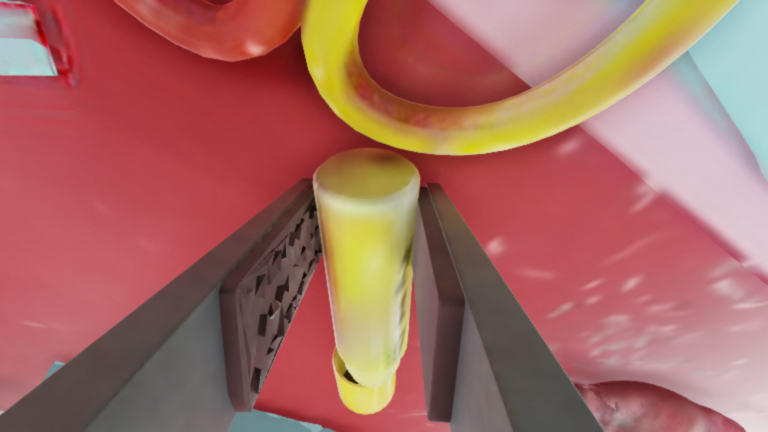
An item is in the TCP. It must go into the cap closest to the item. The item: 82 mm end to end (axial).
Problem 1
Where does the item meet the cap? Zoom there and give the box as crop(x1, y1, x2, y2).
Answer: crop(250, 172, 510, 432)
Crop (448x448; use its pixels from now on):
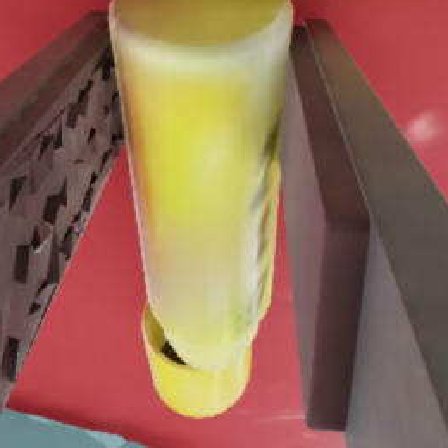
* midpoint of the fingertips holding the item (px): (206, 81)
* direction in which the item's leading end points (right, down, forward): [0.00, 0.78, 0.62]
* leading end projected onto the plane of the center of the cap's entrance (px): (211, 334)
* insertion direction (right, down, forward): [0.00, 0.74, 0.67]
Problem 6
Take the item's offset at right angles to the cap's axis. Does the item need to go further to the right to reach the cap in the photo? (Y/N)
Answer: N
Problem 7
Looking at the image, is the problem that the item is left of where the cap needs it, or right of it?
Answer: It's right of it.
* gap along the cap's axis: 1.7 mm
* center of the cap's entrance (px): (197, 317)
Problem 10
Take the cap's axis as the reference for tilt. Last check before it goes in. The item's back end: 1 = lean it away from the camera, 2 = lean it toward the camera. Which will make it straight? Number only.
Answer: 2
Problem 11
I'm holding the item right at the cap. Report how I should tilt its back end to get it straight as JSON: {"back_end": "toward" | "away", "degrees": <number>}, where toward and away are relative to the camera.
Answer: {"back_end": "toward", "degrees": 4}
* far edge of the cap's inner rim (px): (194, 273)
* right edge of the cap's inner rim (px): (245, 312)
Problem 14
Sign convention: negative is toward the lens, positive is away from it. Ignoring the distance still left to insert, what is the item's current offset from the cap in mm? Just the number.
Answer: -4.1
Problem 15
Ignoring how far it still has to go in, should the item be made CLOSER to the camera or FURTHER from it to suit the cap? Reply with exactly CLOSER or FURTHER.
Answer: FURTHER
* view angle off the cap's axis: 26°
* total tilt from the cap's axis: 4°
